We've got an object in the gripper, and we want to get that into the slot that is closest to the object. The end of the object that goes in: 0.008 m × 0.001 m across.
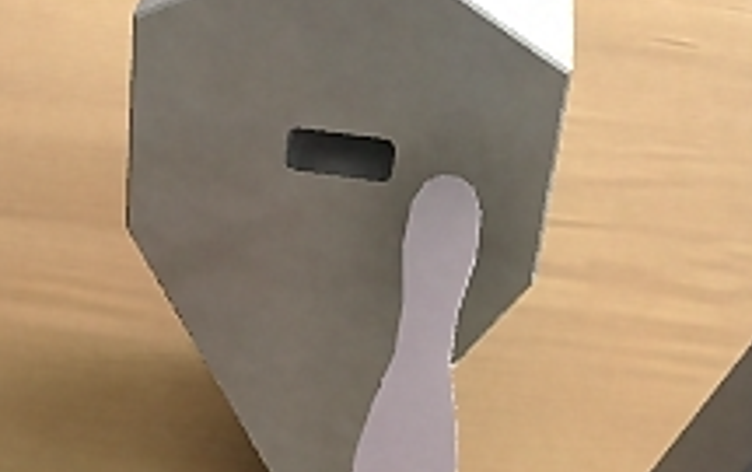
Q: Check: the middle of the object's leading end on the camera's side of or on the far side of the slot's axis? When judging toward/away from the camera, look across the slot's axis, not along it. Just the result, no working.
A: Camera's side
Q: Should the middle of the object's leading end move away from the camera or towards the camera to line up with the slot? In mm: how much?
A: Away, 3.2 mm
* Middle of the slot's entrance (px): (339, 154)
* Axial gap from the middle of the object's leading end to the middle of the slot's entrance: 6.4 mm
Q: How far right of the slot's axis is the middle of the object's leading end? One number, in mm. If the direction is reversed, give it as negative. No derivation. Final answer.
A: 13.1
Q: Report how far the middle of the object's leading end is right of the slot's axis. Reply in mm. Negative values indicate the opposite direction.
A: 13.1
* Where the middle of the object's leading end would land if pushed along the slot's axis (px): (453, 149)
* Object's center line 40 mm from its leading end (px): (415, 396)
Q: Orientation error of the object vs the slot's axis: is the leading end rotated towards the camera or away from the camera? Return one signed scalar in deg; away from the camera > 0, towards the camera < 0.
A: -2
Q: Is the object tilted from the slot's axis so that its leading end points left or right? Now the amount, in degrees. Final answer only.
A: Right, 1°
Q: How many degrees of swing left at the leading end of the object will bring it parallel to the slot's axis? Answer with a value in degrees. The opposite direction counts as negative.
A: 1
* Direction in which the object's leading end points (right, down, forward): [0.12, -0.52, 0.84]
